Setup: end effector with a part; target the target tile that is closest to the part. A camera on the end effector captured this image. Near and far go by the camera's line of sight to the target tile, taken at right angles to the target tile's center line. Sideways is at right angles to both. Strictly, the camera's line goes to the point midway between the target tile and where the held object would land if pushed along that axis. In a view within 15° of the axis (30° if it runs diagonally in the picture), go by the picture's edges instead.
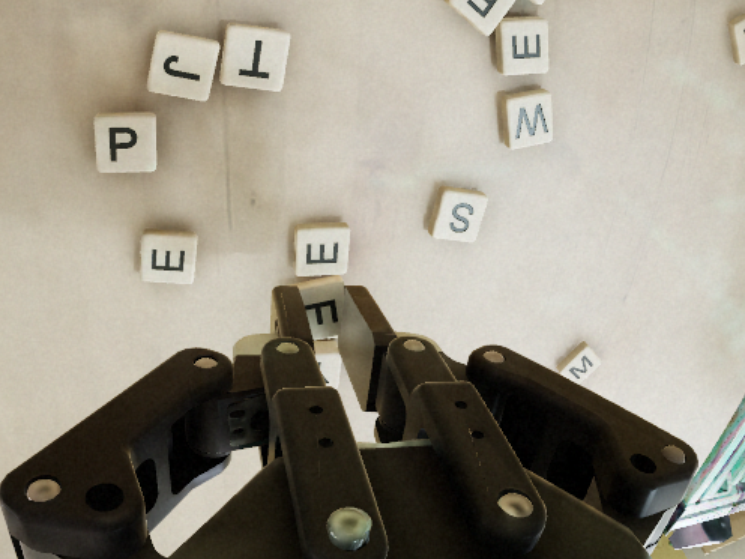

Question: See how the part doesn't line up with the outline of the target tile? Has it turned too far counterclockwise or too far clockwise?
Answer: counterclockwise
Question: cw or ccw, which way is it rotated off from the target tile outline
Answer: ccw
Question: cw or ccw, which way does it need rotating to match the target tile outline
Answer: cw
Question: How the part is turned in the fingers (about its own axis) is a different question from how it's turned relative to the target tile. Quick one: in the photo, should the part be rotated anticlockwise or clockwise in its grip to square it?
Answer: It should be rotated clockwise in its grip.
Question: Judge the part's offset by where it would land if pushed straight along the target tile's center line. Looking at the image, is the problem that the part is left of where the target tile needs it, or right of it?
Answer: It's left of it.
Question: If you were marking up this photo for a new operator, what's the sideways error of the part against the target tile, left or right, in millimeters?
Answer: Left, 8 mm
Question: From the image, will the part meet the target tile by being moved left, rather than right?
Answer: No
